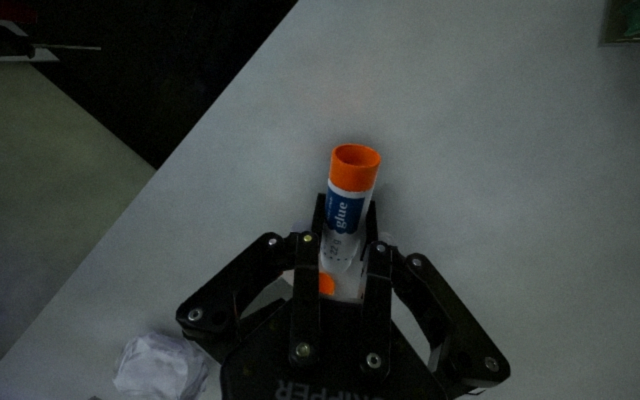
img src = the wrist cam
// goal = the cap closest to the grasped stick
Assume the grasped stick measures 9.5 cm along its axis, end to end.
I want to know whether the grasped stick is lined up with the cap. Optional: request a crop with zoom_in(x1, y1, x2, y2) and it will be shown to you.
zoom_in(260, 150, 430, 320)
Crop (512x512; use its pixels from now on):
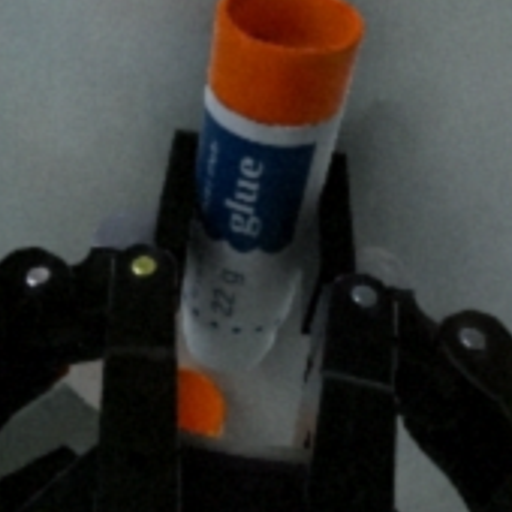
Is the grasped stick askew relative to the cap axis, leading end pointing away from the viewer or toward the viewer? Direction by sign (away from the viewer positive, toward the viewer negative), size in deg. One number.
8
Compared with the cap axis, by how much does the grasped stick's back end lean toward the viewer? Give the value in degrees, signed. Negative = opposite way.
8
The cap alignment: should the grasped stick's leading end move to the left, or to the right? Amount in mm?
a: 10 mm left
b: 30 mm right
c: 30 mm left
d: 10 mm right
a
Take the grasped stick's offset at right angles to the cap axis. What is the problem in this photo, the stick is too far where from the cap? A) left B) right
B
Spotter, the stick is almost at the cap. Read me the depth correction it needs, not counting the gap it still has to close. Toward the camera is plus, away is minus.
+3 mm
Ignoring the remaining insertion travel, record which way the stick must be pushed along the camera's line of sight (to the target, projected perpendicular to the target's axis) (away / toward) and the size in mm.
Toward, 3 mm
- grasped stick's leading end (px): (226, 338)
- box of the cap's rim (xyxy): [131, 369, 220, 441]
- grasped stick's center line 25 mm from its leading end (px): (239, 273)
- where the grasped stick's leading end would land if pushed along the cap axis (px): (214, 403)
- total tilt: 8°
